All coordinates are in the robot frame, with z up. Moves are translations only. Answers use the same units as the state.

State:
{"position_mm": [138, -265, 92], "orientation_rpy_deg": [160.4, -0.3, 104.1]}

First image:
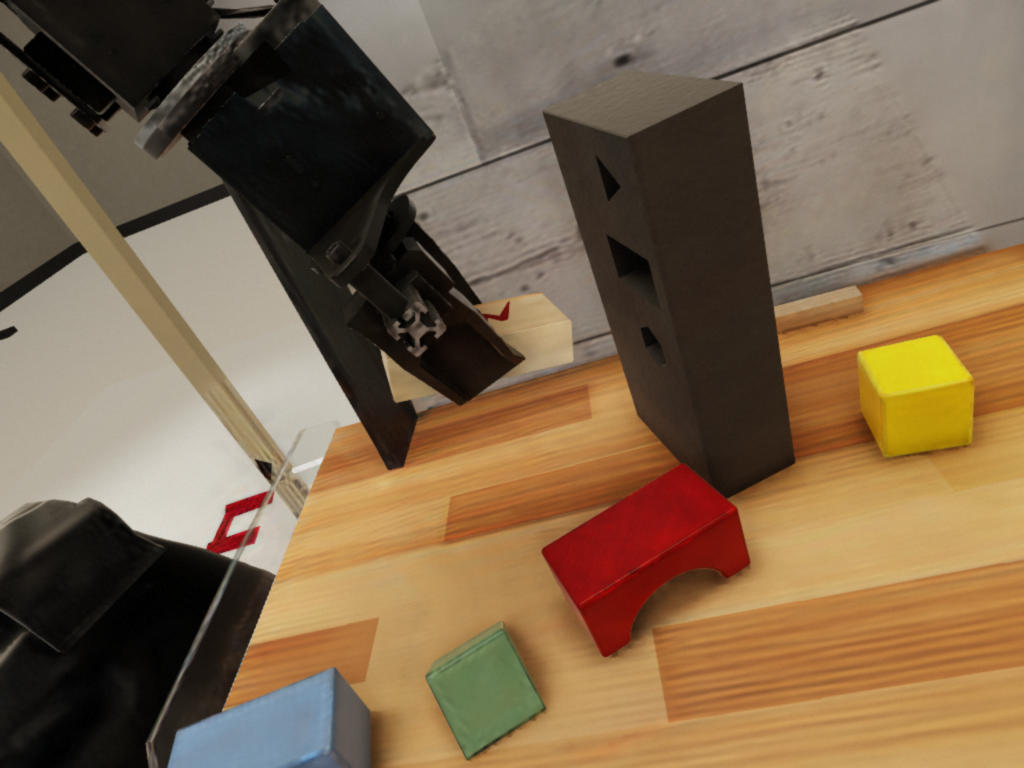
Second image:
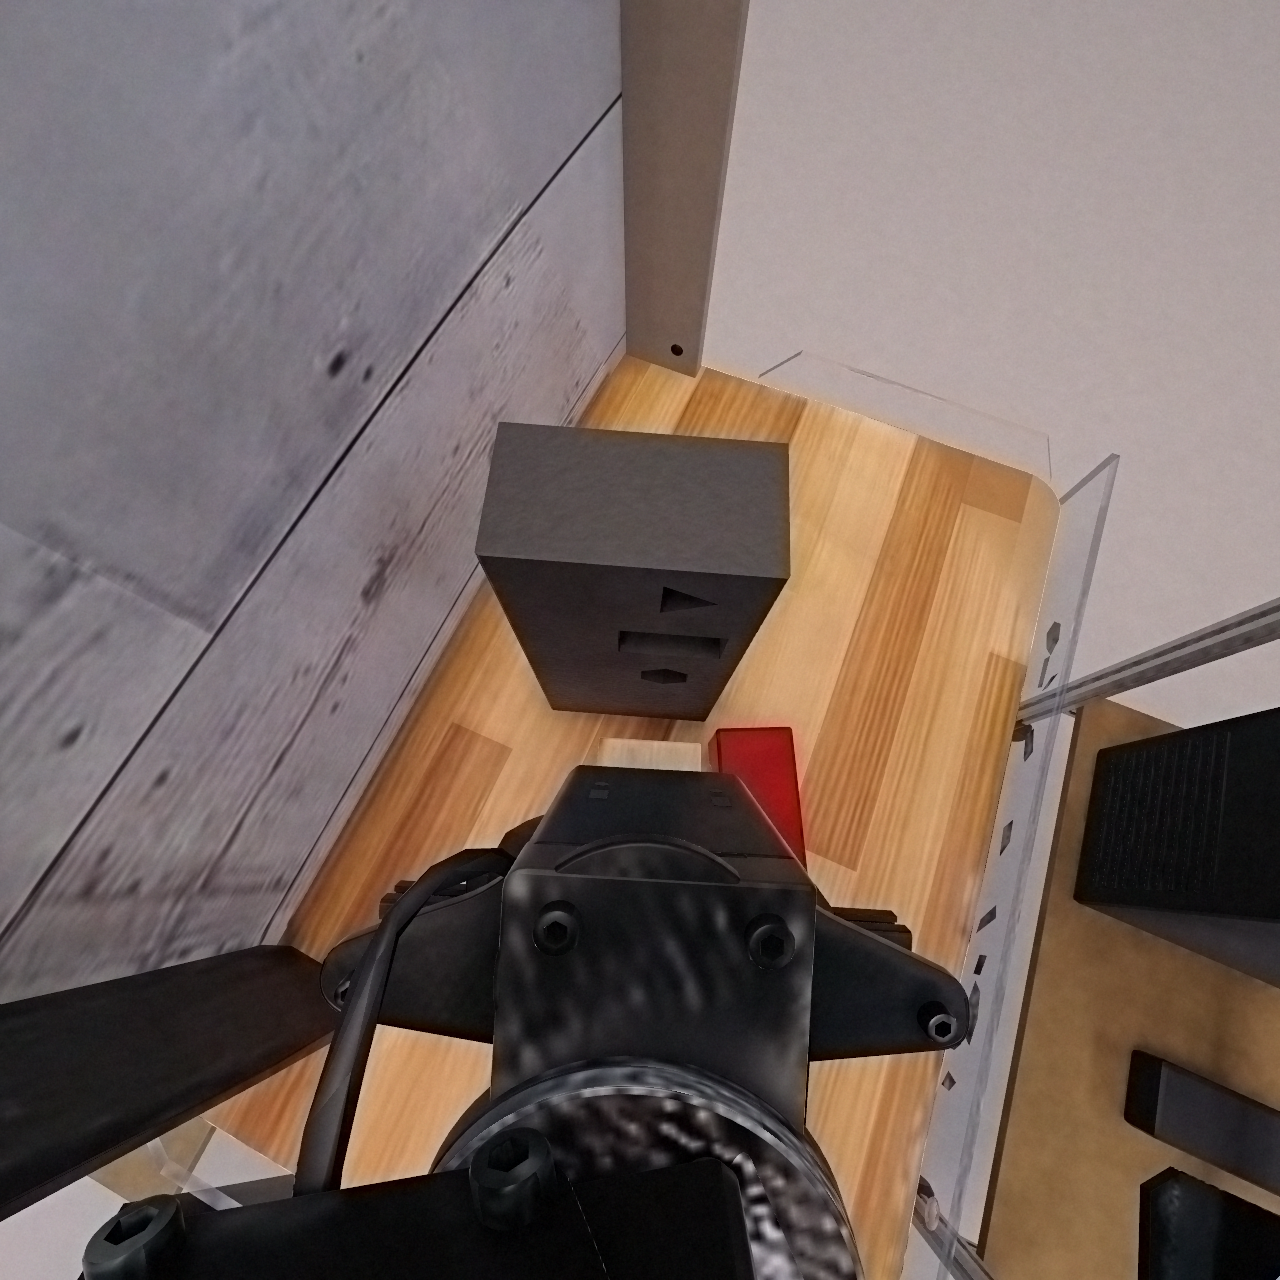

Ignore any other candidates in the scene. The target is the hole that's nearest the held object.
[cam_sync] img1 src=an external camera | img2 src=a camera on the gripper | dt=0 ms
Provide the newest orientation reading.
[160.4, -0.3, 104.1]
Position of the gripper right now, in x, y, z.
[138, -265, 92]
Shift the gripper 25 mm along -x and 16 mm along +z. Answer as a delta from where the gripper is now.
[-25, 0, 16]
